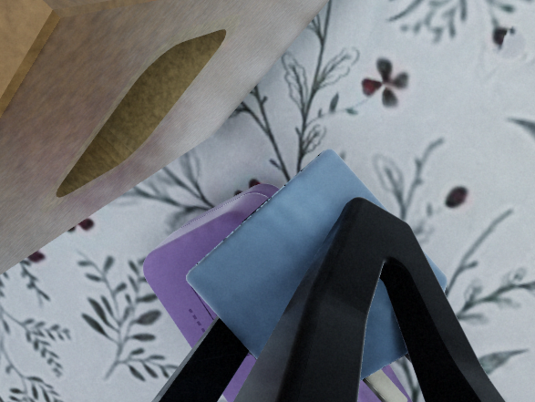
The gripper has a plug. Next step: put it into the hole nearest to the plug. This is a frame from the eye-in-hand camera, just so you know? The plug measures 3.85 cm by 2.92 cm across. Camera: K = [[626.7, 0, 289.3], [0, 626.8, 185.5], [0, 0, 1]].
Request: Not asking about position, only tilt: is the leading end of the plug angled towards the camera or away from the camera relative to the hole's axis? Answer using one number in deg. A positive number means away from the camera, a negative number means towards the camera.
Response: 1
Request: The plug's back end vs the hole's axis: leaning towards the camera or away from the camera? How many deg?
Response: towards, 1°
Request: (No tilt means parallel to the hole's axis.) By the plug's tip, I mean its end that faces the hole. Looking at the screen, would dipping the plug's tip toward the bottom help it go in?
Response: Yes
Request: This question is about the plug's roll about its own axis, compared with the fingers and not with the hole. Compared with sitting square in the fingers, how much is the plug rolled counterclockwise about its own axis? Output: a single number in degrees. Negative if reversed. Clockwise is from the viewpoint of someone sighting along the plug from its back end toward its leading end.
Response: -7
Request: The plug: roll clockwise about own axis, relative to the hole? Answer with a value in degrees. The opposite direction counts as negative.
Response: -4
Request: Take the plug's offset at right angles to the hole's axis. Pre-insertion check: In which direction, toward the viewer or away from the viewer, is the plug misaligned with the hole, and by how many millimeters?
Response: Away from the viewer, 19.2 mm
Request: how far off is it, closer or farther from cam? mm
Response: farther, 19.2 mm
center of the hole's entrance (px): (143, 113)
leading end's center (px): (255, 209)
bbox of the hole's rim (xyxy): [42, 24, 237, 209]
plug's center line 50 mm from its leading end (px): (409, 382)
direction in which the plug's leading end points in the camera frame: [-0.67, -0.75, 0.00]
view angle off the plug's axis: 90°
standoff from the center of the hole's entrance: 2.74 cm
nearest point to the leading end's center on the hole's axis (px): (249, 217)
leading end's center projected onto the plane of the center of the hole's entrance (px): (164, 120)
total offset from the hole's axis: 1.93 cm
